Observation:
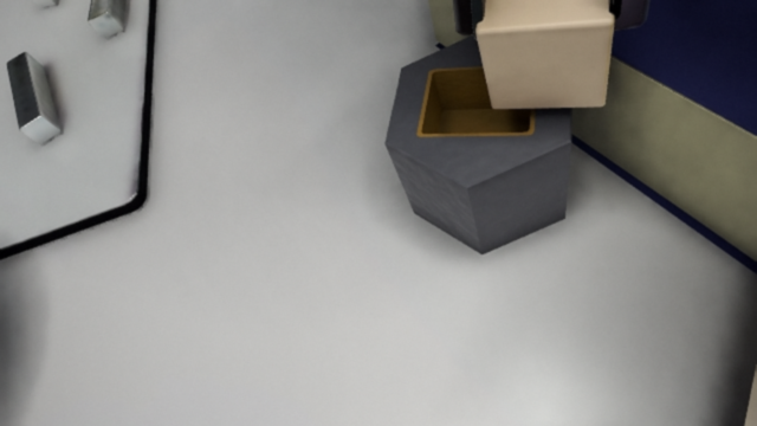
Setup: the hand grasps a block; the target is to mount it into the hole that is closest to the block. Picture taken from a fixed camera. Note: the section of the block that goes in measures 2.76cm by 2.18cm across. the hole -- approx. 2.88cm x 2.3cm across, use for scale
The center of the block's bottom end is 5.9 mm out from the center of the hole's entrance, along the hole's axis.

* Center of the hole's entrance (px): (477, 99)
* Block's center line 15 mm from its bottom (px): (549, 33)
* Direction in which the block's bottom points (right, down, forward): [0.28, 0.40, 0.87]
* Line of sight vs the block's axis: 38 deg
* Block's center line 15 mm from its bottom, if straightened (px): (549, 28)
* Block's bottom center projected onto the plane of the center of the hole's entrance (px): (548, 90)
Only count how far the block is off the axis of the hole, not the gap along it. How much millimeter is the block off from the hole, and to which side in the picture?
18.6 mm to the right
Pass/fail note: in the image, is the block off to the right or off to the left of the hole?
Off to the right
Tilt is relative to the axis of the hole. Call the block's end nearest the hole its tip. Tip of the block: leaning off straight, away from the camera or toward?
Away
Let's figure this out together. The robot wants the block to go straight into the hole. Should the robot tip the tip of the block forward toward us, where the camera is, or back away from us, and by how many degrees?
Forward toward us, 6 degrees.
